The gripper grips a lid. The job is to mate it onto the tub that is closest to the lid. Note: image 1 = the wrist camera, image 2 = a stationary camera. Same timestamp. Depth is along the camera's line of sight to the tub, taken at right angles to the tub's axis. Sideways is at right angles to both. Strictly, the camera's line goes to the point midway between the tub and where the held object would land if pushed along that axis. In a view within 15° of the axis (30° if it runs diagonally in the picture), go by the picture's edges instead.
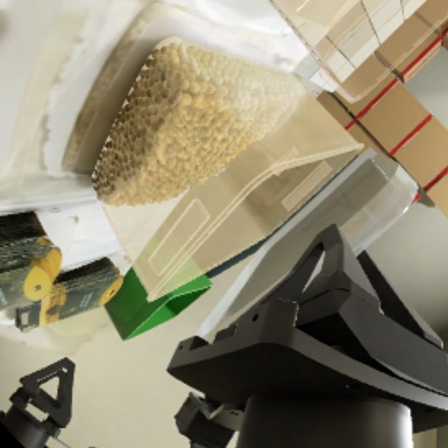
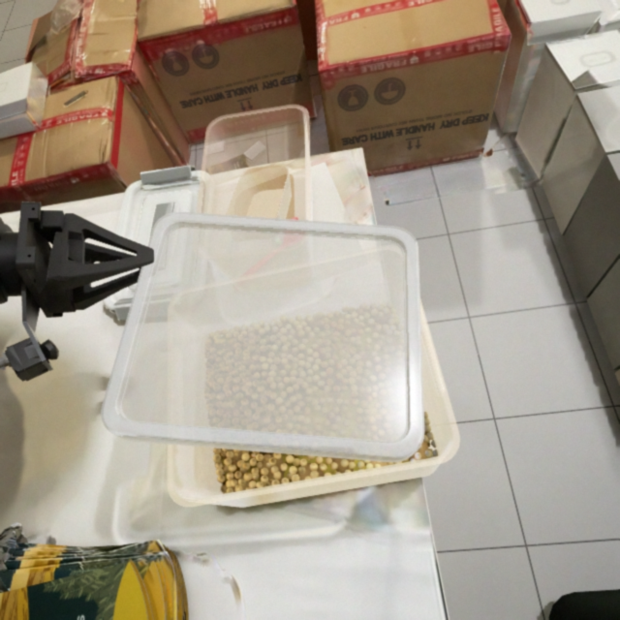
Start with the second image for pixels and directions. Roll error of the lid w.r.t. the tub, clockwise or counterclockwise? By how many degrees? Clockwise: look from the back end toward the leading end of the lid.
Clockwise, 13°
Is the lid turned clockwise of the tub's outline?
Yes.
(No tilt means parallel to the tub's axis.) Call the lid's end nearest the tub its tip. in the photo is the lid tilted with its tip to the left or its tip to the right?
left
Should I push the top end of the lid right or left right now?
Left
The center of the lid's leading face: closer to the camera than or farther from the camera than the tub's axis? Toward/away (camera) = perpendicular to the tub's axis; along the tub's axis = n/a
Farther
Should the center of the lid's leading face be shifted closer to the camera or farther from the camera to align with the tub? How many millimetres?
Closer, 29.5 mm
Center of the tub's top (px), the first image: (269, 218)
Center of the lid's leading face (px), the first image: (298, 227)
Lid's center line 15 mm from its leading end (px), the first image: (308, 237)
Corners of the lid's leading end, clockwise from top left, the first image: (261, 246), (369, 145), (405, 167), (175, 355)
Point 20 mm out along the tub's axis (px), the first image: (280, 232)
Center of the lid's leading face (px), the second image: (275, 327)
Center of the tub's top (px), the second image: (295, 363)
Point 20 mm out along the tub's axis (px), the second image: (291, 356)
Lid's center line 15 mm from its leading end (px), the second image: (274, 320)
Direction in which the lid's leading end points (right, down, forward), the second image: [-0.01, 0.45, 0.89]
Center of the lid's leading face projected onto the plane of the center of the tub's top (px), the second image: (282, 339)
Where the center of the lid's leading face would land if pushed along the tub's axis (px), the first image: (280, 205)
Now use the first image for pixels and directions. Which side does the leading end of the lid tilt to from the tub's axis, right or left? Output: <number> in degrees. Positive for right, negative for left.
-5
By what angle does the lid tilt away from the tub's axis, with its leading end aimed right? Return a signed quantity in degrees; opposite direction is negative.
-5
